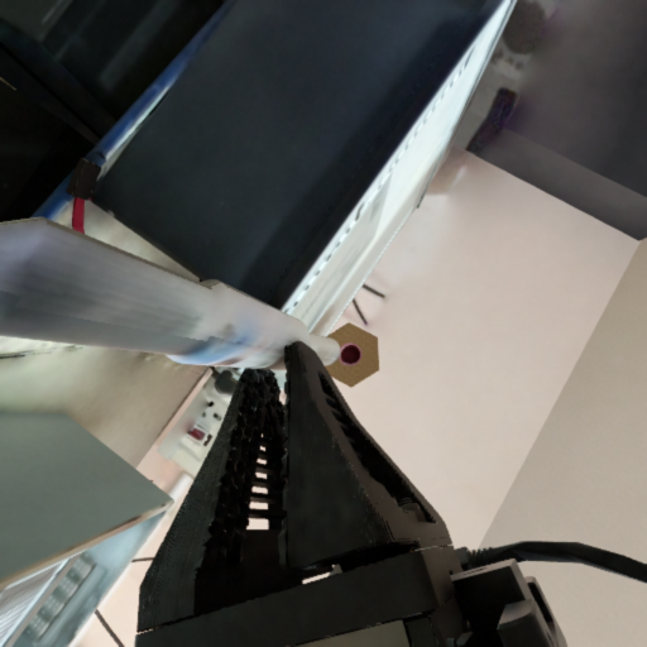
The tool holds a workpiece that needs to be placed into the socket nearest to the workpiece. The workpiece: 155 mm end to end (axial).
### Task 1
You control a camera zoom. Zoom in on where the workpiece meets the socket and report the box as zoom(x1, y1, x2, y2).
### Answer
zoom(260, 270, 390, 400)
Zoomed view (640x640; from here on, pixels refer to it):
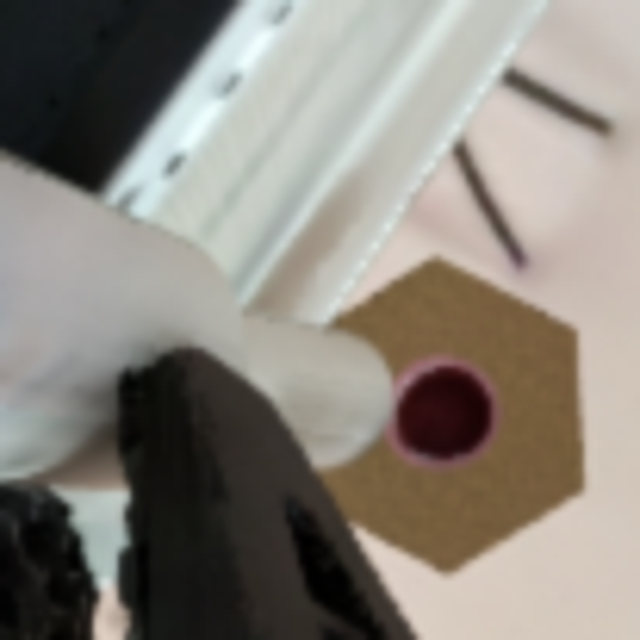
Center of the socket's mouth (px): (440, 414)
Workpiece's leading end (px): (324, 399)
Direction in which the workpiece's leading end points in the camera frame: [0.36, 0.17, 0.92]
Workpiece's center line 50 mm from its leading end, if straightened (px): (258, 395)
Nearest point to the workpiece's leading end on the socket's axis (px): (385, 417)
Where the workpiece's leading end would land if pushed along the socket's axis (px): (405, 403)

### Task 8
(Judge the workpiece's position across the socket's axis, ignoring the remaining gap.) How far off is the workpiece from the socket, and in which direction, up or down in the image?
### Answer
2 mm up

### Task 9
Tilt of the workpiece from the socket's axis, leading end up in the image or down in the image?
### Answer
Down

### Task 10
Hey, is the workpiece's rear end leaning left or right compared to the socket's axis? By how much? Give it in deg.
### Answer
Left, 14°

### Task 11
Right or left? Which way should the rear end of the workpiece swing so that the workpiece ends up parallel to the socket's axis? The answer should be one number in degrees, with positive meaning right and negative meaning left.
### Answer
14
